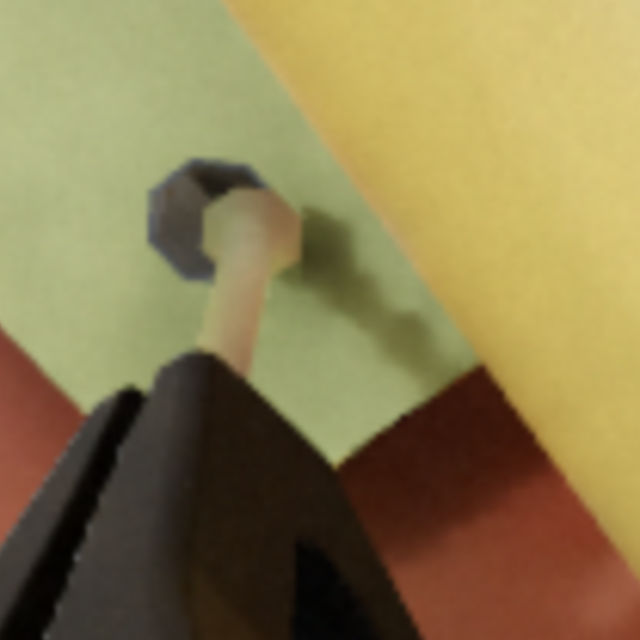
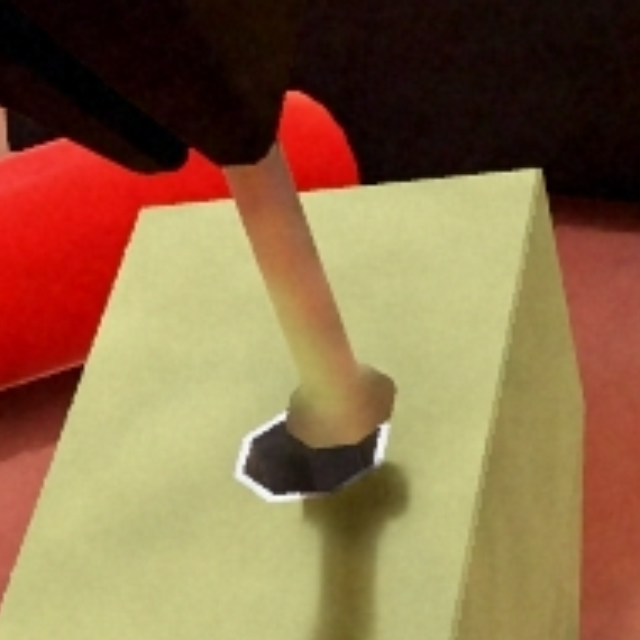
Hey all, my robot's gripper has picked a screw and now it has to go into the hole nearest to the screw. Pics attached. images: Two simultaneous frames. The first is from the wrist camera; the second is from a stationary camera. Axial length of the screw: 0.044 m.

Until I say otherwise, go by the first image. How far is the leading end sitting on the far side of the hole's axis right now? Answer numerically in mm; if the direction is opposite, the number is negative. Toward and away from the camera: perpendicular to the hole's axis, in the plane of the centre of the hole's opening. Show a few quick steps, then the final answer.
The first image: leading end at (253, 226), hole at (215, 222)
The second image: leading end at (345, 419), hole at (311, 451)
Let g be the gap along the axis, d the offset away from the first image's camera, and s the offset to the right in the first image
s ≈ 2.9 mm
In the first image it looks -0.5 mm out along the axis: 0.41 g + 0.91 d - 0.02 s = -0.5
In the second image it looks 1.5 mm out along the axis: 0.81 g - 0.17 d - 0.56 s = 1.5
Solving: g = 3.4 mm, d = -2.0 mm
=> -2.0

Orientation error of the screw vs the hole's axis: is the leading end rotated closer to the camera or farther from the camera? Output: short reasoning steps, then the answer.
Leading end at (253, 226)
10 mm back along its center line: (239, 290)
If it were straight, that would be at (240, 280)
The difference has a component of 10.3 px farther from the camera
At about 12.38 px/mm, that's 10.3 / 12.38 = 0.8 mm
Its rear end leans asin(0.8 / 10) = 5° that way, so its leading end points closer to the camera
=> closer
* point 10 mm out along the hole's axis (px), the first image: (200, 275)
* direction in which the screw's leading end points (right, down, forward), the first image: [0.15, -0.46, 0.87]
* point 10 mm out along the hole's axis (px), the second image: (280, 334)
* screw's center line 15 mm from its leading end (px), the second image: (283, 246)
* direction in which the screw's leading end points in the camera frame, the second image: [0.29, 0.67, 0.69]
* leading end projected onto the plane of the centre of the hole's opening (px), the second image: (355, 458)
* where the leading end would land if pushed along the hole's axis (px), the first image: (257, 209)

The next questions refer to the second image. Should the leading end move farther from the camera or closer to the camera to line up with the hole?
farther

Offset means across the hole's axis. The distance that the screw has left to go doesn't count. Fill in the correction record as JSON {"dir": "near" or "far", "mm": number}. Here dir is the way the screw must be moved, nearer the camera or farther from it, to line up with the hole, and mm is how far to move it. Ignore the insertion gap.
{"dir": "far", "mm": 2.2}

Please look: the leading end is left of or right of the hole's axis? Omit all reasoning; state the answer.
right

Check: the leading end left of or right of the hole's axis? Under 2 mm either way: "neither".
right
